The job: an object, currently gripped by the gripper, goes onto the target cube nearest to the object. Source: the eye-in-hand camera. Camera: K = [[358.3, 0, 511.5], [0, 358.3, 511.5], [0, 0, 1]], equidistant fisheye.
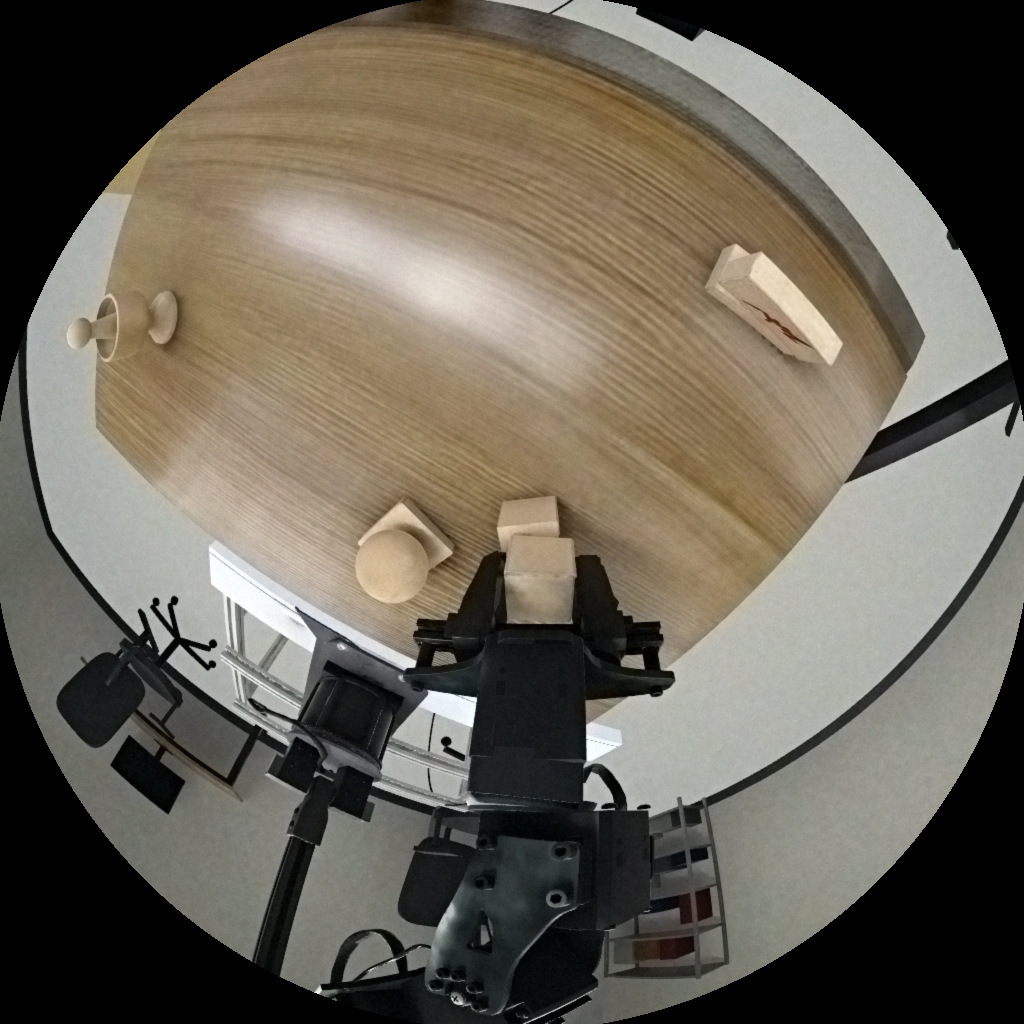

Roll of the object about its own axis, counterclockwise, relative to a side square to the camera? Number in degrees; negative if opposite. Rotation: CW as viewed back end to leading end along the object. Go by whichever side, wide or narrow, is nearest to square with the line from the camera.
-2.0
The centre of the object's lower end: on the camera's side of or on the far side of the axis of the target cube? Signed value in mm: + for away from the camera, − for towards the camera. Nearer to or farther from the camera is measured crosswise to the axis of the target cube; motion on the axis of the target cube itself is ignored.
+6
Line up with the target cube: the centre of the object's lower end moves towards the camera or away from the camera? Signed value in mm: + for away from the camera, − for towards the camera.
-6
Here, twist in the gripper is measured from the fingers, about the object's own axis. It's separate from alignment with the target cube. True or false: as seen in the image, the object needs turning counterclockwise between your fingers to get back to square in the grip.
True
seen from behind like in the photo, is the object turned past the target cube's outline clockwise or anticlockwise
clockwise
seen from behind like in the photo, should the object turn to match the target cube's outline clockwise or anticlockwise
anticlockwise
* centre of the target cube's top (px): (530, 548)
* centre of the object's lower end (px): (540, 561)
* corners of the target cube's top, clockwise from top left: (495, 527), (558, 520), (563, 568), (506, 574)
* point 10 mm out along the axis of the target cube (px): (530, 560)
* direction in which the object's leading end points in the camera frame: [0.09, -0.48, 0.87]
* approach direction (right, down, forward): [0.07, -0.46, 0.88]
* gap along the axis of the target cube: 2 mm
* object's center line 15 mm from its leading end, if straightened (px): (540, 580)
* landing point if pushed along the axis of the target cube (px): (540, 559)
